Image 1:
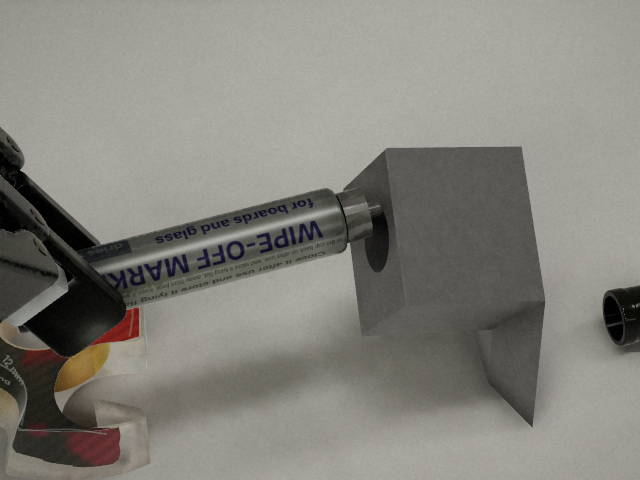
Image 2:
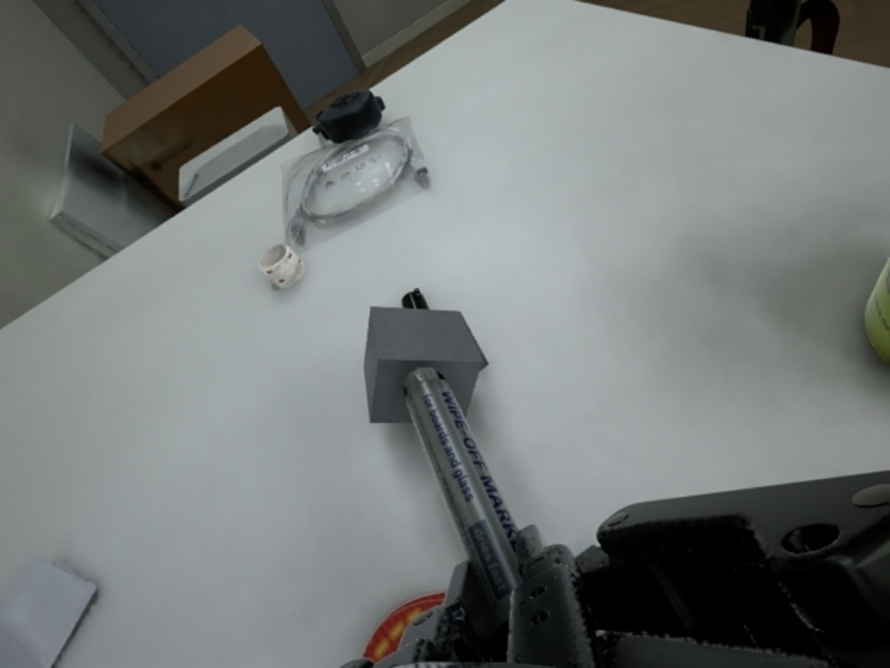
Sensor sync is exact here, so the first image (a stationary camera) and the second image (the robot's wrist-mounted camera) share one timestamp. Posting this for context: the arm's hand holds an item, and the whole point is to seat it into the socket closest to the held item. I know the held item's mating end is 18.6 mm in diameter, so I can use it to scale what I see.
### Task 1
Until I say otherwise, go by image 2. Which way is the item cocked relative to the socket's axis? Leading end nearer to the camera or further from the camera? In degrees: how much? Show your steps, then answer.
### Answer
If it were straight, the item would be seen about 40° from end-on
It's seen about 52° from end-on
Its back end leans 52 - 40 = 12° further from the camera, so its leading end points nearer to the camera
Final answer: Nearer, 12°
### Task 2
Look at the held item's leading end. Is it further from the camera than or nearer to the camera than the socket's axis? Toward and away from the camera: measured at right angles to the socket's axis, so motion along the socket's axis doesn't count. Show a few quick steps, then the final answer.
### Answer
Image 2: leading end at (416, 368), socket at (424, 387)
Image 1: leading end at (383, 206), socket at (376, 238)
Let g be the gap along the axis, d the offset away from image 2's camera, and s the offset to the right in image 2
s ≈ -1.4 mm
In image 2 it looks -8.6 mm out along the axis: 0.67 g + 0.74 d = -8.6
In image 1 it looks -2.1 mm out along the axis: 0.93 g + 0.29 d - 0.21 s = -2.1
Solving: g = 1.5 mm, d = -12.9 mm
Final answer: Nearer
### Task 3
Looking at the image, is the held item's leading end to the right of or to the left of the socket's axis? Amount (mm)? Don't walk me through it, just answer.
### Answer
Left, 1.4 mm
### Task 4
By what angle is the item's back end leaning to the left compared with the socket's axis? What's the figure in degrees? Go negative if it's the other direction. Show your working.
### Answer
Leading end at (416, 368)
50 mm back along its center line: (461, 471)
If it were straight, that would be at (440, 461)
The difference has a component of 17.9 px to the right
At about 2.94 px/mm, that's 17.9 / 2.94 = 6.1 mm
Its back end leans asin(6.1 / 50) = 7° that way, so its leading end points to the left
Final answer: -7
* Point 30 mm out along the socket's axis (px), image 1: (275, 241)
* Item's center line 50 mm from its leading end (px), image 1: (209, 251)
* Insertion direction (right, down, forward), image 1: [0.94, -0.03, 0.33]
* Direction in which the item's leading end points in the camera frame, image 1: [0.94, -0.25, 0.23]
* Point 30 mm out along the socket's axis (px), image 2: (438, 437)
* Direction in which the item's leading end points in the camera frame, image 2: [-0.35, -0.67, 0.65]
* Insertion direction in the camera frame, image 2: [-0.21, -0.56, 0.80]
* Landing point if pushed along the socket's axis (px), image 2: (415, 366)
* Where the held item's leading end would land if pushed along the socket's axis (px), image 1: (388, 206)
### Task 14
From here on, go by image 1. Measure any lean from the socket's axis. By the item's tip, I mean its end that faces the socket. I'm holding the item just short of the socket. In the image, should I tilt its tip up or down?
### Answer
Down
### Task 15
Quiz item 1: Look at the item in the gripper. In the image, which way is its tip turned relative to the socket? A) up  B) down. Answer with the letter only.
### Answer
A
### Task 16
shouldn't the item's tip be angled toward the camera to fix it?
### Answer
no
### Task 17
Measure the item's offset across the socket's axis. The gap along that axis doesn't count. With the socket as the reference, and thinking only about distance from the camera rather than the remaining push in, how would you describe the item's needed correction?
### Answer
Further from the camera
